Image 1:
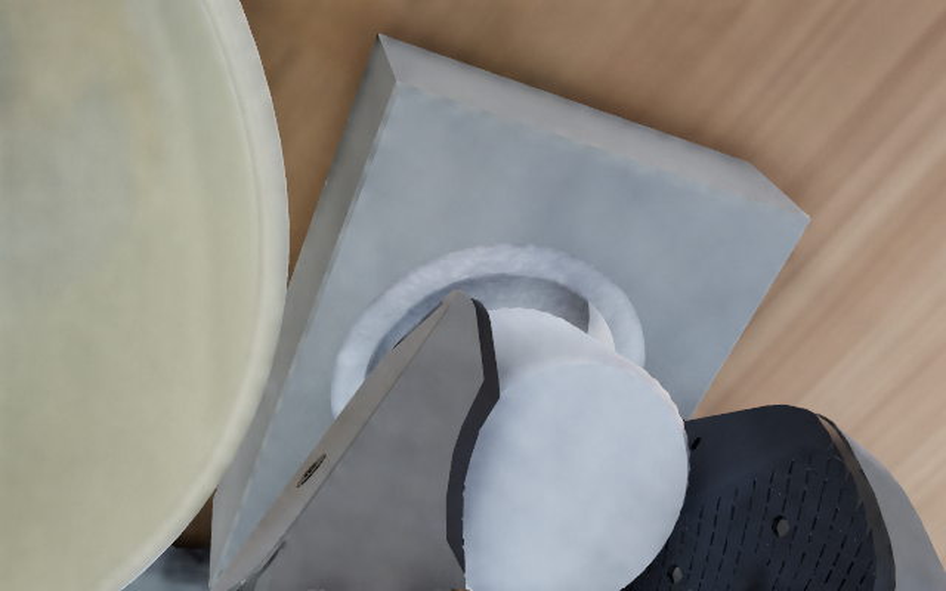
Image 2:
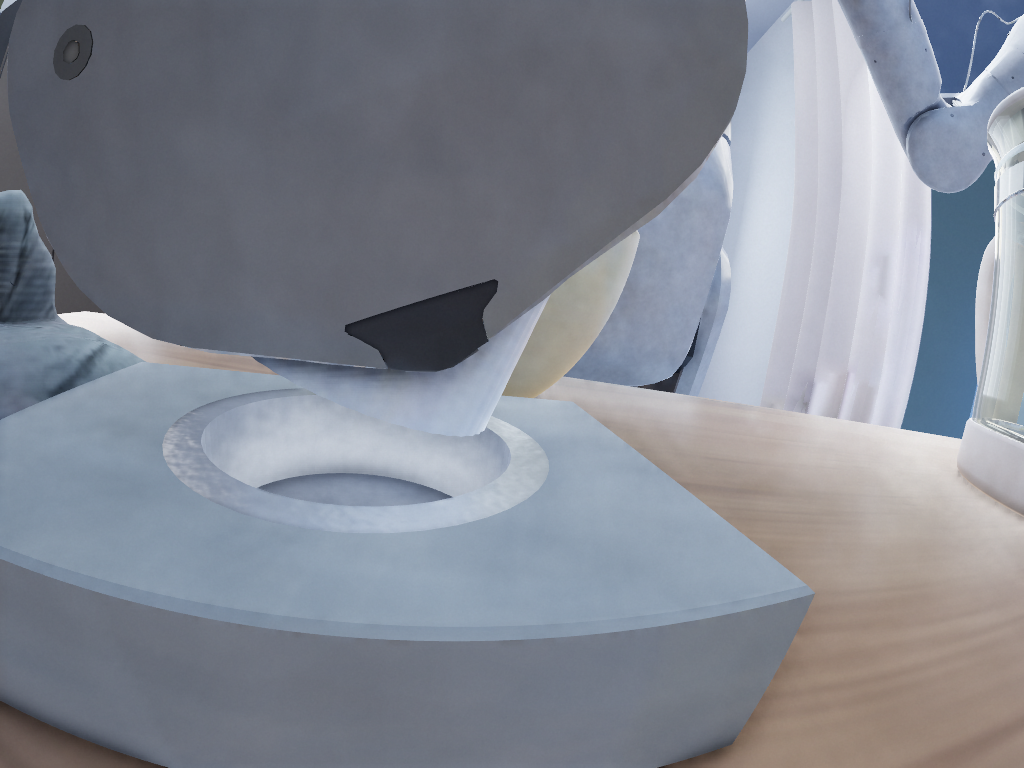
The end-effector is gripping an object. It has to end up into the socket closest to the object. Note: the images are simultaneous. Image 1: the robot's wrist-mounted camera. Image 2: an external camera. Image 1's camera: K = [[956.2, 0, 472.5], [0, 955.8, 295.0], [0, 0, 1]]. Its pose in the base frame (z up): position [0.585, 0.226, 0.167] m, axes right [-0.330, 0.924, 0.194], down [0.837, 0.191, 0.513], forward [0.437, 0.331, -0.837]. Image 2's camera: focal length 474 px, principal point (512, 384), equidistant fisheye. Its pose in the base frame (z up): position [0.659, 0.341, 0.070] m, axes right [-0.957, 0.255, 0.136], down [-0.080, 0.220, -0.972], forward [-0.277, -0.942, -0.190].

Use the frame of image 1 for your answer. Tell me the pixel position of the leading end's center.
(503, 426)

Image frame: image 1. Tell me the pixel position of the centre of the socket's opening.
(492, 384)

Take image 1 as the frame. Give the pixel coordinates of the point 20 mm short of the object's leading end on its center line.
(555, 480)

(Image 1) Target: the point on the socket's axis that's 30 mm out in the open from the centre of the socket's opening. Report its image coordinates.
(540, 520)

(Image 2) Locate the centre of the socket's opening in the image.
(356, 434)

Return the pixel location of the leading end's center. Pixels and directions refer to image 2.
(354, 363)

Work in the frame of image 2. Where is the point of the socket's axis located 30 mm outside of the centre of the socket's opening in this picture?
(380, 199)

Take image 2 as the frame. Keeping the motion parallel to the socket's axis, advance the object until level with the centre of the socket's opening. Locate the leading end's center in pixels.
(350, 434)

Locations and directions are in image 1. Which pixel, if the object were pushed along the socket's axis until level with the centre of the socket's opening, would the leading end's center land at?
(490, 389)

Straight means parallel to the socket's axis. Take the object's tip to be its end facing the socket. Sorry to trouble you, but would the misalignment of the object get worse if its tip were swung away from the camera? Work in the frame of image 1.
Yes

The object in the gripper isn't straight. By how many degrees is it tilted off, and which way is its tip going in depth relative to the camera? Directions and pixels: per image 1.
14°, tip away from the camera

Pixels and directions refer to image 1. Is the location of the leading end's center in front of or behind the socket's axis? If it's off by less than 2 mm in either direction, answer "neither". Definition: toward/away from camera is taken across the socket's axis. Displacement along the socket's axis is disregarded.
neither

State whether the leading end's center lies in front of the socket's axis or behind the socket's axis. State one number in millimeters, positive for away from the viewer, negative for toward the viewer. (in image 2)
-0.1
